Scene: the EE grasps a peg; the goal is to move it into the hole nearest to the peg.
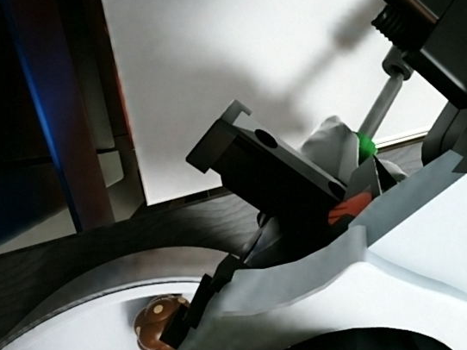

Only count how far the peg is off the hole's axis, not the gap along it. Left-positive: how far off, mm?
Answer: -2.5 mm

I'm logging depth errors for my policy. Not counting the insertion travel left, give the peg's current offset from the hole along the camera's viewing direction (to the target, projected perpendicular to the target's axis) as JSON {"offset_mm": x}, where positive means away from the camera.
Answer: {"offset_mm": -1.8}

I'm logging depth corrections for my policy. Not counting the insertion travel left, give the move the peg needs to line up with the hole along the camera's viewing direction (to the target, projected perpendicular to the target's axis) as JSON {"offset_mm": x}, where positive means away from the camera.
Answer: {"offset_mm": 1.8}

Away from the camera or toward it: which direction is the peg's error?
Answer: Toward the camera.
